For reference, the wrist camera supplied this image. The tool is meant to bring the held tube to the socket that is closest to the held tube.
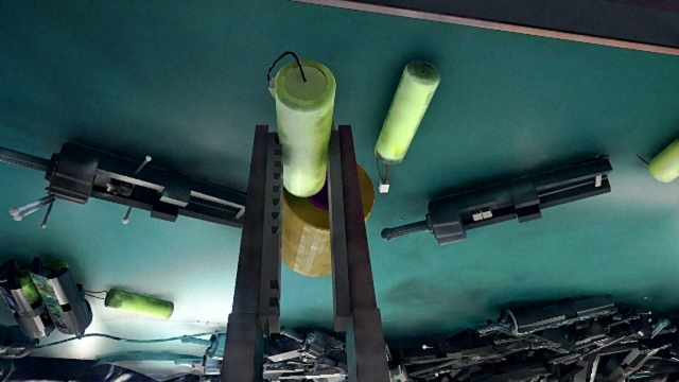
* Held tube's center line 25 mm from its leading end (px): (304, 140)
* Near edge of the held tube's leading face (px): (298, 198)

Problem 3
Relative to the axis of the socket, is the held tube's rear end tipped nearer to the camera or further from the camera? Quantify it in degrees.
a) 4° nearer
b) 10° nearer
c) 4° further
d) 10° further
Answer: b

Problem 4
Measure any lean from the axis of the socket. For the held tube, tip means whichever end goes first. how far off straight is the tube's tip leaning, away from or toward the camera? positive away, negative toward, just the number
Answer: +10°

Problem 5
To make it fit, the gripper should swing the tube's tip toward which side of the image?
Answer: Left
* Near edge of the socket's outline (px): (325, 206)
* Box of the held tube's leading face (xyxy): [282, 159, 325, 198]

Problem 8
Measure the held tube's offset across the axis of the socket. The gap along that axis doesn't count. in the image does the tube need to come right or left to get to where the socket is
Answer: right

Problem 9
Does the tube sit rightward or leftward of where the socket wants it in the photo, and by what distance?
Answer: Leftward, 9 mm
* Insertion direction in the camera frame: [-0.19, 0.55, 0.82]
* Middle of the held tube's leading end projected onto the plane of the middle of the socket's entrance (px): (302, 186)
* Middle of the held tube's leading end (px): (303, 178)
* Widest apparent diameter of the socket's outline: 44 px
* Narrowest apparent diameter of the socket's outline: 36 px
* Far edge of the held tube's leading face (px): (308, 160)
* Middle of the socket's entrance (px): (329, 188)
